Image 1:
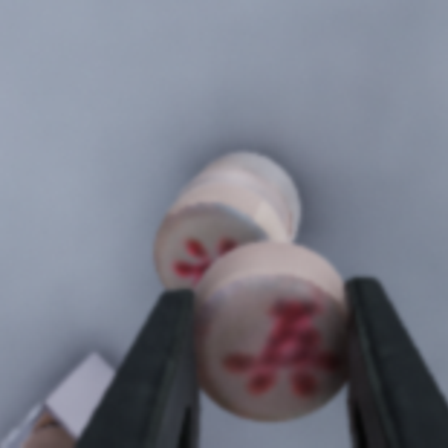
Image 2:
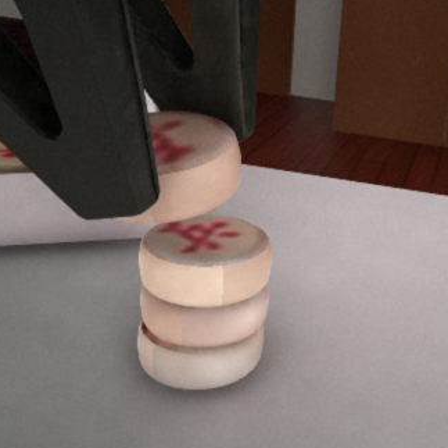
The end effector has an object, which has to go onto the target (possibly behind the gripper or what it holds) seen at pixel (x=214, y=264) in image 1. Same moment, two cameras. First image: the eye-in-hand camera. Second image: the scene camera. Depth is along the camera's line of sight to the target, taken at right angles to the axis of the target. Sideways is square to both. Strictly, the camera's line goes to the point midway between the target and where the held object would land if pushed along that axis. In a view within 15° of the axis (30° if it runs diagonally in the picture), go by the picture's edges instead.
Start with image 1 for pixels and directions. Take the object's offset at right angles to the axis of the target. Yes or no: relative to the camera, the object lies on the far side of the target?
No
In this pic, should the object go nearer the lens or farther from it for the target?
Farther
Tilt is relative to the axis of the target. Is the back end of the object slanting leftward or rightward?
It slants rightward.
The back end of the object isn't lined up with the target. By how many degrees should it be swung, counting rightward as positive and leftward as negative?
-11°
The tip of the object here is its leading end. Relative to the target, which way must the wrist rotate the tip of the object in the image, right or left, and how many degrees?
Right, 11 degrees
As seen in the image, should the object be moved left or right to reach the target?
Left
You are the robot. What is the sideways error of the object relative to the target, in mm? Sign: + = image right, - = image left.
+12.4 mm
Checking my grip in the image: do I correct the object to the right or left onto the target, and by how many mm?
Left, 12.4 mm
